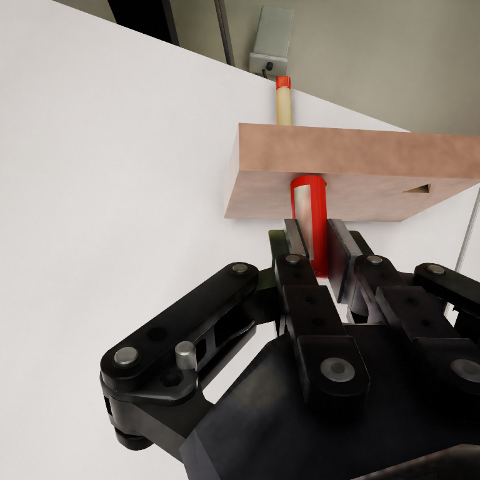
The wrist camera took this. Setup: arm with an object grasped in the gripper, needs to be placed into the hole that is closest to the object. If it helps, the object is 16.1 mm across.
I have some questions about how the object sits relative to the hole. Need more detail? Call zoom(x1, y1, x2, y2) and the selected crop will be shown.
zoom(220, 120, 400, 300)
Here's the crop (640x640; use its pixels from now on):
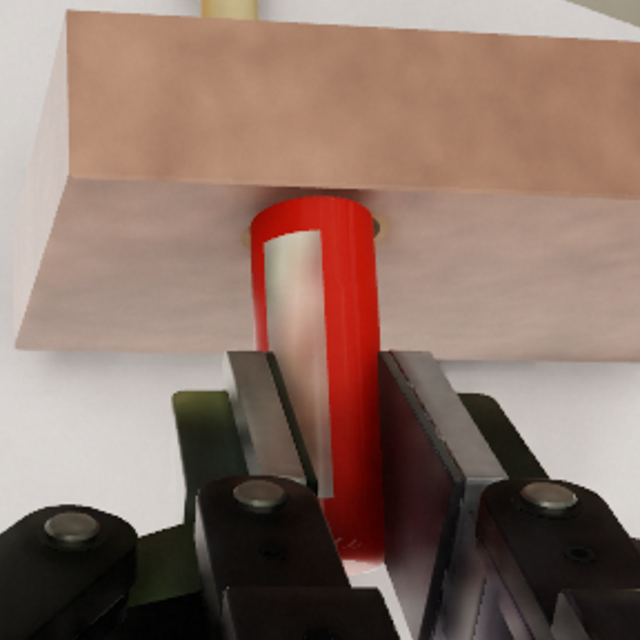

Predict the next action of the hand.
Swing the object's back end 4° away from the camera, pivoting on its leading end. Shift the object 0.87 cm away from the camera. Then slide it straight in.

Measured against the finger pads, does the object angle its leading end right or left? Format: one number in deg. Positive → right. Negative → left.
0

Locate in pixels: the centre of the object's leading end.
(310, 222)

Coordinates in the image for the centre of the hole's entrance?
(314, 233)

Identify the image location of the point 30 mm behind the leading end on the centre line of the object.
(321, 438)

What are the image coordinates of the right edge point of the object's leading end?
(372, 217)

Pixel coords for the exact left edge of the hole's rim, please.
(249, 239)

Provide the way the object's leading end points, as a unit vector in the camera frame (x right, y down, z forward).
[0.01, -0.96, 0.29]

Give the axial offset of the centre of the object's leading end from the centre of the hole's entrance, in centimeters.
0.17 cm

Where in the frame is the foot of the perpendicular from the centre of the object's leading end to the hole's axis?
(314, 245)

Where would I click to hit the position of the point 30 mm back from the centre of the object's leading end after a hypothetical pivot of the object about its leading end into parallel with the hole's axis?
(324, 442)

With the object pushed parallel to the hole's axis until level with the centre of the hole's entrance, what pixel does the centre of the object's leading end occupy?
(310, 210)
